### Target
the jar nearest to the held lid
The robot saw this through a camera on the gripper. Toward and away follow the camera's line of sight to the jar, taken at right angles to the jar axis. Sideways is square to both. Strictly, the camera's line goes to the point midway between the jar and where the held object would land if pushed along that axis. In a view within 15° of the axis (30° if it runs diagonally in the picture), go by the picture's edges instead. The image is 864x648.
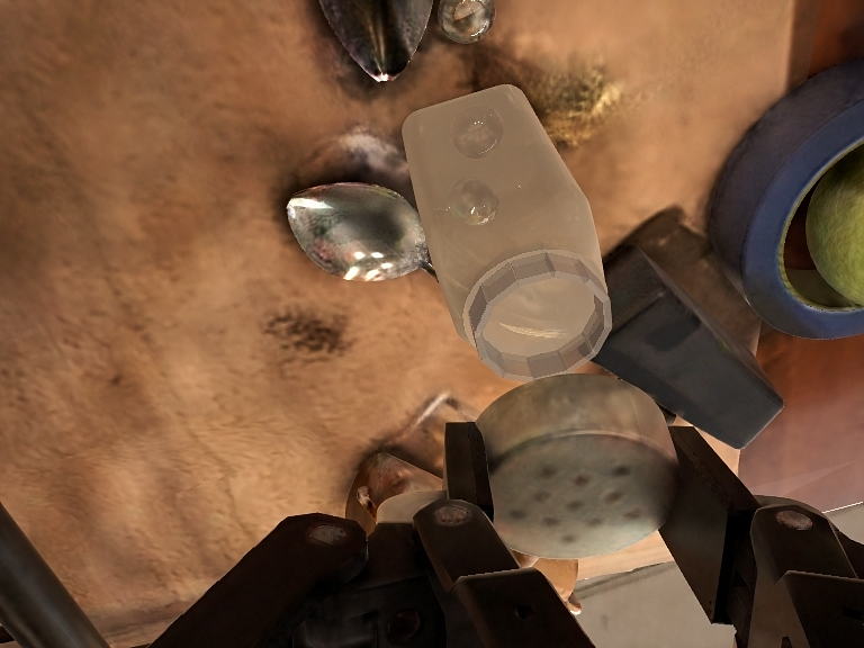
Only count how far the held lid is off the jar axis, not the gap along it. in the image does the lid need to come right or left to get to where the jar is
right
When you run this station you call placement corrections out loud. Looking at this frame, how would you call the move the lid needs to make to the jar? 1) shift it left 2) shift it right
2
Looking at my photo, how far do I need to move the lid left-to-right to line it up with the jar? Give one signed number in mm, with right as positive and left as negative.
+5 mm
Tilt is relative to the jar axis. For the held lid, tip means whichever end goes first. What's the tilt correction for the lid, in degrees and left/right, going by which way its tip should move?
7° left
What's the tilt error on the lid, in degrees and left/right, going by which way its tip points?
7° right
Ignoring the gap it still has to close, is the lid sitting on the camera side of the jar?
Yes
